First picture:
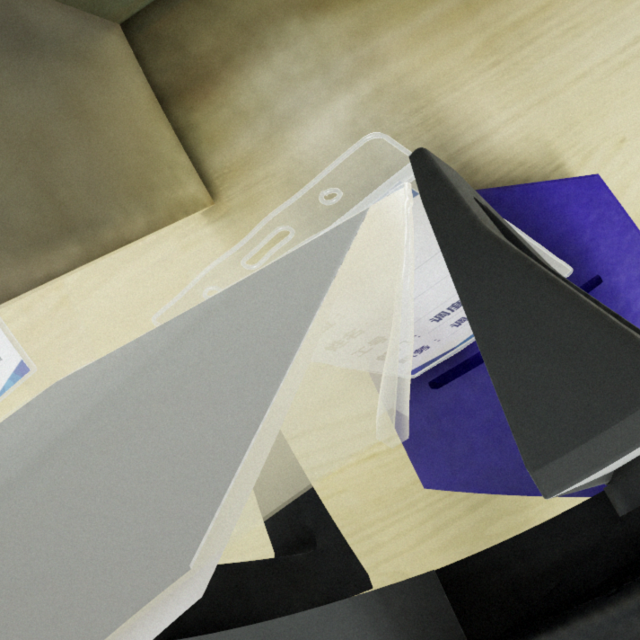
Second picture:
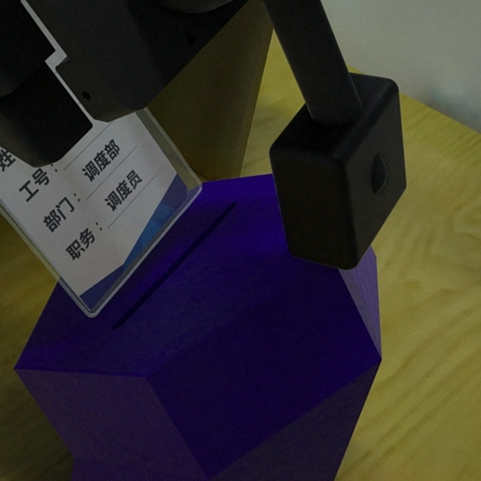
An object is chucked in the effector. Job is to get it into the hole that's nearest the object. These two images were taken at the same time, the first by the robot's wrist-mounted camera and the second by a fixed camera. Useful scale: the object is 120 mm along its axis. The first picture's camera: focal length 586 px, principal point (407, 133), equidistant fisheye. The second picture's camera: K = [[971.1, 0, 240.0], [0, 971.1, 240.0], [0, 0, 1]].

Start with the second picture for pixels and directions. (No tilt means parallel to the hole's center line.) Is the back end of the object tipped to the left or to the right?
left

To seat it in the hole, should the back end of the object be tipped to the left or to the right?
right

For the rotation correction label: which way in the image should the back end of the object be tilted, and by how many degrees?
Right, 7°

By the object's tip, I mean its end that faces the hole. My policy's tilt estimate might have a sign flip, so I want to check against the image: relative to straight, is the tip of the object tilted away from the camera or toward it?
The tip is tilted toward the camera.

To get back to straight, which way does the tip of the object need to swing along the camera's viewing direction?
Away from the camera

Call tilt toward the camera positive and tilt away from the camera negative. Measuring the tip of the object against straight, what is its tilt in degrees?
+3°

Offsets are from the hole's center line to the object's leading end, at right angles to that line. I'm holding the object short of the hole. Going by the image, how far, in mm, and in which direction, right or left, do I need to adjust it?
7 mm, right

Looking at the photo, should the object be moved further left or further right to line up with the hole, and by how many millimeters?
Further right, 7 mm
